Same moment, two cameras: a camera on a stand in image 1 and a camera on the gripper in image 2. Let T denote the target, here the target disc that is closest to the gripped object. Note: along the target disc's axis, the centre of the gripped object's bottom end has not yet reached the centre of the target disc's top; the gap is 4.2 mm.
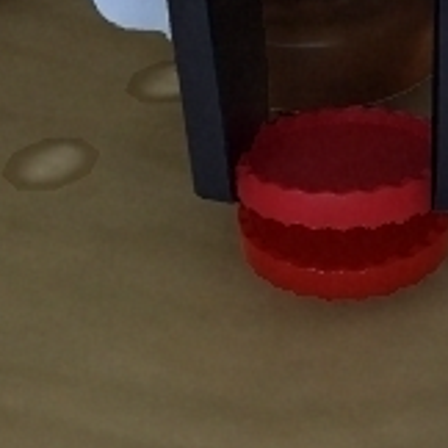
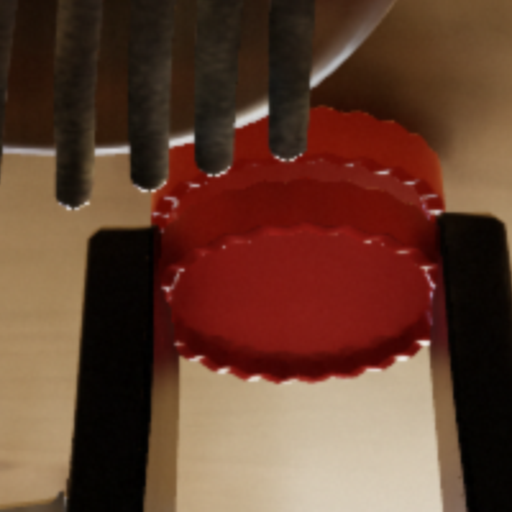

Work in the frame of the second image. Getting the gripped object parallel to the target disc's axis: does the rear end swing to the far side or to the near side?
Far side
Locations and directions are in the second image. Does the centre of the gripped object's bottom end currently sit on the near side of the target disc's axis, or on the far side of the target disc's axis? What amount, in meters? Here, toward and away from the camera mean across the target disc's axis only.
0.0003 m to the far side
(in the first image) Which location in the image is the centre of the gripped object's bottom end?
(342,182)
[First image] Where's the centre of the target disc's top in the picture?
(343,204)
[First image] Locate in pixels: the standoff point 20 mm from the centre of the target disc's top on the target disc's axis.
(338,88)
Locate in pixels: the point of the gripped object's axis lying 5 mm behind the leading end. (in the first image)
(341,151)
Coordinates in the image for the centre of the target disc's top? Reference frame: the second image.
(298,227)
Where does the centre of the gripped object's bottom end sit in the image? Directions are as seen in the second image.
(300,264)
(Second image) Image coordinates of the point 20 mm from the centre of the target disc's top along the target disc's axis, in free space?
(305,407)
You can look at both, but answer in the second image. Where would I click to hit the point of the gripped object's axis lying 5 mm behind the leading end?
(301,304)
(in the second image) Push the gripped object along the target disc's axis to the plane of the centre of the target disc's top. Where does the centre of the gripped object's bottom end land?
(299,228)
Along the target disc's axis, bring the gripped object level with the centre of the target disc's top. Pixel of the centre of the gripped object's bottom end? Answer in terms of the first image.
(343,205)
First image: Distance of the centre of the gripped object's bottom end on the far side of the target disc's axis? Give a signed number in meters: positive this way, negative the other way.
-0.0003
